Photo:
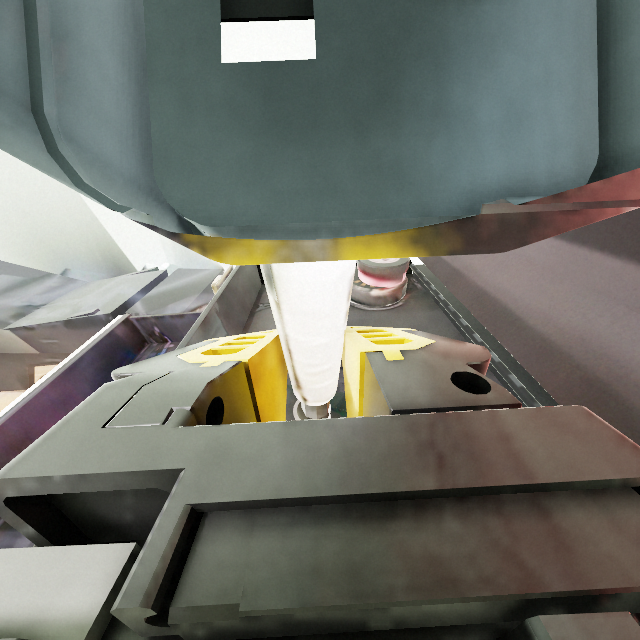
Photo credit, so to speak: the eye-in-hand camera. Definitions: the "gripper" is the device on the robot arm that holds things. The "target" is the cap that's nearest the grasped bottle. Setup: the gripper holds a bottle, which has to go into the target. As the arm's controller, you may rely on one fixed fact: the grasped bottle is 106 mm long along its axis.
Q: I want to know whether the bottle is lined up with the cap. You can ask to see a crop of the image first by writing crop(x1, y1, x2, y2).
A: crop(250, 330, 380, 460)
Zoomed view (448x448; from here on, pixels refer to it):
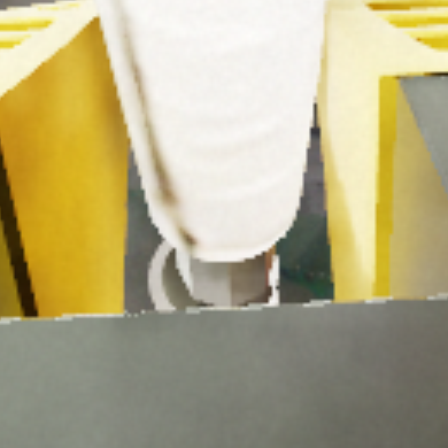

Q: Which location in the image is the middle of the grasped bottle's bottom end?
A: [226, 262]

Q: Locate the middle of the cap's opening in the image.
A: [213, 271]

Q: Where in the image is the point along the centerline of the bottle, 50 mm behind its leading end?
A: [218, 82]

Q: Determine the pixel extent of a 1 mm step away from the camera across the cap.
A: 5.0

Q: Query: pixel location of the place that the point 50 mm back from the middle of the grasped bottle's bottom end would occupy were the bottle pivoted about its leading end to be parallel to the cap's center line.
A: [196, 58]

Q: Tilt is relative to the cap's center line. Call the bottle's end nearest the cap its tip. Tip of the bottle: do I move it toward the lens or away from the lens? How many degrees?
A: Toward the lens, 6°
